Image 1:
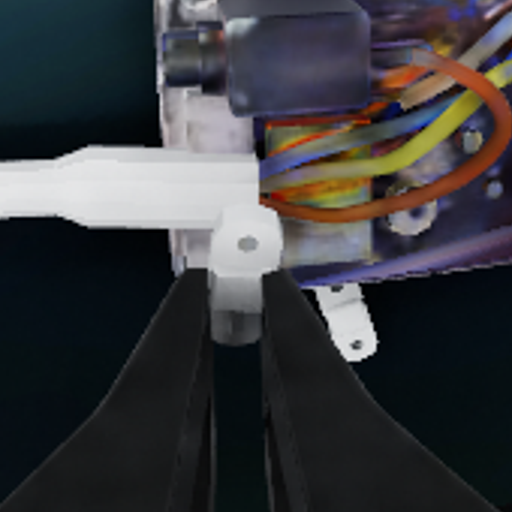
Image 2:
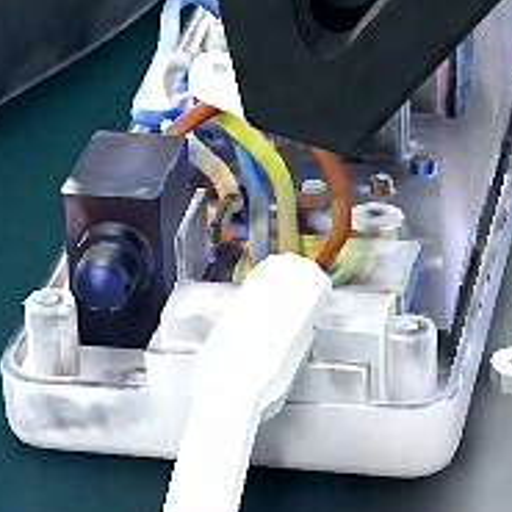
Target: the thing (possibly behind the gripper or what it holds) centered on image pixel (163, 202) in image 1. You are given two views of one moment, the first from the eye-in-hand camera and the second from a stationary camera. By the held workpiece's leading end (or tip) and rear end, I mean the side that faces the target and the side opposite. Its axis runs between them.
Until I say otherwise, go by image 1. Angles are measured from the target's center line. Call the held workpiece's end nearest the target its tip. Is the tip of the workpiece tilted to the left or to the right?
The tip is tilted to the right.

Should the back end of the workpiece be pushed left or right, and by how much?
Right, 6°

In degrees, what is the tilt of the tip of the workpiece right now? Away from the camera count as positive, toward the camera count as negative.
-16°

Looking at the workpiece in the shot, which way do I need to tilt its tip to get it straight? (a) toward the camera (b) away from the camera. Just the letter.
b
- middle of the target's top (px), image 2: (259, 302)

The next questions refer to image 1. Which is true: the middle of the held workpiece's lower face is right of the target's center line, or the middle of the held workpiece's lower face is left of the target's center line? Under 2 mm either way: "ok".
right

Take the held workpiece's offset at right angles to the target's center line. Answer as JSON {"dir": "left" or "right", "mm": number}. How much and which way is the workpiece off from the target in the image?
{"dir": "right", "mm": 8.9}
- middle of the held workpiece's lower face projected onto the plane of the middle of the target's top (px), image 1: (225, 198)
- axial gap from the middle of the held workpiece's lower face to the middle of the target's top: 22.4 mm
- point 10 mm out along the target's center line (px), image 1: (164, 232)
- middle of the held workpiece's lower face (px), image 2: (267, 109)
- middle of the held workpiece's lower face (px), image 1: (239, 269)
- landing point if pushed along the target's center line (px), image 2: (272, 268)

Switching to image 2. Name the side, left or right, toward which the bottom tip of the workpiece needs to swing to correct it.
right

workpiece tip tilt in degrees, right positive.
-15
